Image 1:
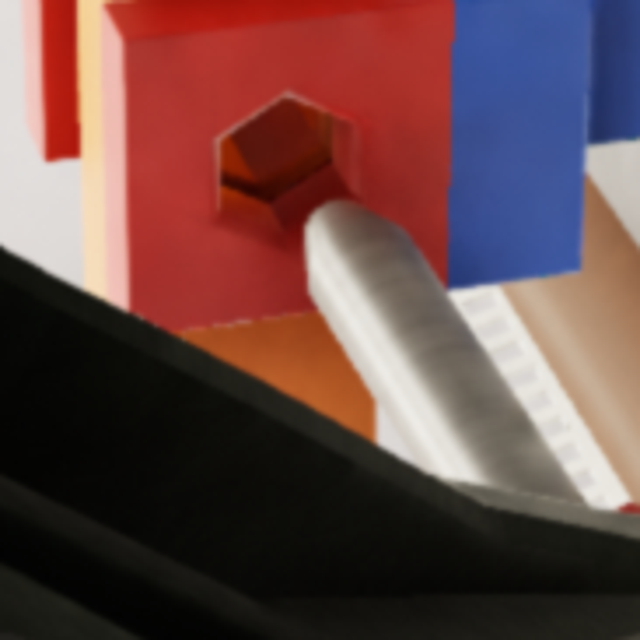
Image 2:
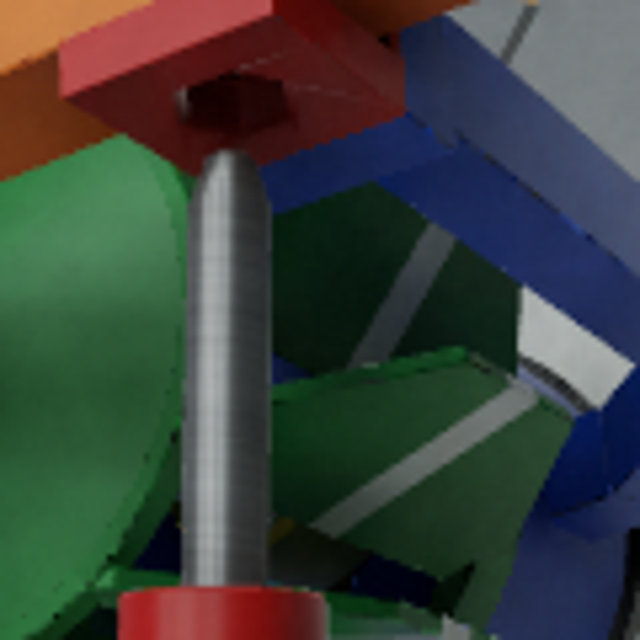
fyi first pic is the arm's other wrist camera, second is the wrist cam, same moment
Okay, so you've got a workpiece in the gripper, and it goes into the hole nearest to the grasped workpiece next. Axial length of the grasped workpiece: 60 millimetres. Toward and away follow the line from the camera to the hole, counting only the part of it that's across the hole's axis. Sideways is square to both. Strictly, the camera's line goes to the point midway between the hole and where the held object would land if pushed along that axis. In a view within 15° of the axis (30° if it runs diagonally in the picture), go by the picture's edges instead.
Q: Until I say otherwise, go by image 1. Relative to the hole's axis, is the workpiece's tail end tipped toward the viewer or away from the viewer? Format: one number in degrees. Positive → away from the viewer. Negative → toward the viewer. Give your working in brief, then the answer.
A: If it were straight, the workpiece would be seen about 34° from end-on
It's seen about 44° from end-on
Its tail end leans 44 - 34 = 10° away from the viewer, so its leading end points toward the viewer
=> 10

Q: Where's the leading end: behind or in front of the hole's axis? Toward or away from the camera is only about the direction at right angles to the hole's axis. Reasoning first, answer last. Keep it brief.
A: Image 1: leading end at (332, 222), hole at (289, 173)
Image 2: leading end at (230, 155), hole at (235, 105)
Let g be the gap along the axis, d the offset away from image 1's camera, and s the offset to the right in image 1
s ≈ 0.6 mm
In image 1 it looks 3.4 mm out along the axis: 0.54 g + 0.84 d = 3.4
In image 2 it looks 3.6 mm out along the axis: 0.87 g + 0.42 d + 0.25 s = 3.6
Solving: g = 2.9 mm, d = 2.2 mm
=> Behind

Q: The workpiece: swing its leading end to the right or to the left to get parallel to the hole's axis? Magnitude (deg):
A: Right, 1 deg

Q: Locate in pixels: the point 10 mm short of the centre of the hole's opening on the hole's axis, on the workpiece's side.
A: (343, 264)

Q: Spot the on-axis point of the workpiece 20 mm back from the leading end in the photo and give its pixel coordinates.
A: (486, 461)

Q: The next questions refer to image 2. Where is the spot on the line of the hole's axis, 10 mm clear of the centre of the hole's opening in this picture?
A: (243, 230)

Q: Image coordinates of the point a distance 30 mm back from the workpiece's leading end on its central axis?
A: (225, 568)

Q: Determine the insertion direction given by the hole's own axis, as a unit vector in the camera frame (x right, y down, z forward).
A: [-0.07, -0.98, 0.20]

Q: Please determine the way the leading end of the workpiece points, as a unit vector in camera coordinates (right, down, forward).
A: [0.01, -1.00, 0.03]

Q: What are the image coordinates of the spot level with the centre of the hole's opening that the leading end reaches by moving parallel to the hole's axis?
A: (228, 120)

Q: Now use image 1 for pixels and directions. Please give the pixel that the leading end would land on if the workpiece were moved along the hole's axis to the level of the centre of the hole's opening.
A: (317, 196)
